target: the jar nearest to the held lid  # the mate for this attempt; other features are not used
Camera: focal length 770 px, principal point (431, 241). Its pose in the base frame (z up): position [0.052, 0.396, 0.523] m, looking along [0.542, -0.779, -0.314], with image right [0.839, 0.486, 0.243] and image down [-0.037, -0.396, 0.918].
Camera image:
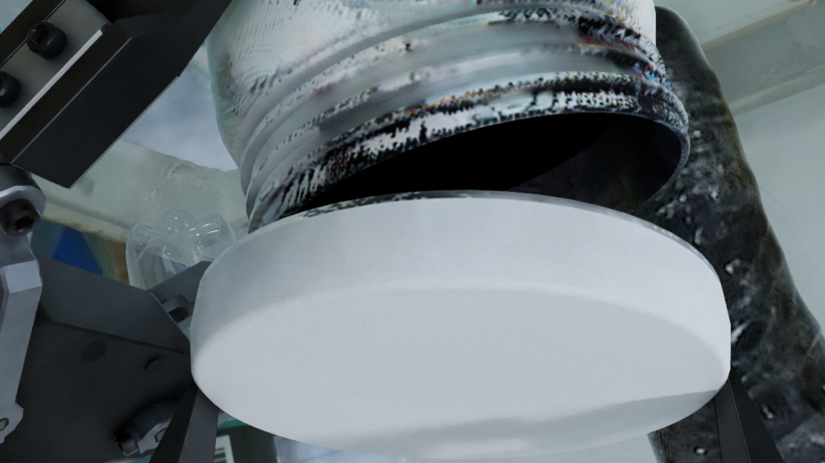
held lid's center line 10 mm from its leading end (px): (457, 382)
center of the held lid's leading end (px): (457, 327)
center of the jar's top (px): (476, 223)
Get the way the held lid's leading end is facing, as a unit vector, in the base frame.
[0.30, -0.03, -0.95]
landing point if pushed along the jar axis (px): (427, 214)
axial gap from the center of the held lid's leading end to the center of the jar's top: 21 mm
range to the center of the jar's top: 15.2 cm
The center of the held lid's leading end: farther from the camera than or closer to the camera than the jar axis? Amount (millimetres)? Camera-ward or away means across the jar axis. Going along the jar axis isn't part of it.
12 mm closer
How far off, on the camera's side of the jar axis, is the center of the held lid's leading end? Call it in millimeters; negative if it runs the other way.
12
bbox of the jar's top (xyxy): [258, 108, 692, 297]
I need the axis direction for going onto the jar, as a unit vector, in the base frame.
[0.00, 0.00, -1.00]
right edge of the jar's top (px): (688, 164)
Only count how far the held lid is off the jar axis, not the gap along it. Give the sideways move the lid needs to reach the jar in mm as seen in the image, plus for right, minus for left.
+9 mm
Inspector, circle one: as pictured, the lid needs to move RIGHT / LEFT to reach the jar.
Right
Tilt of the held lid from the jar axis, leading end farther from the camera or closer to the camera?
farther
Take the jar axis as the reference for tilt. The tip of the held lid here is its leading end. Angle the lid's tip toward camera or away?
toward
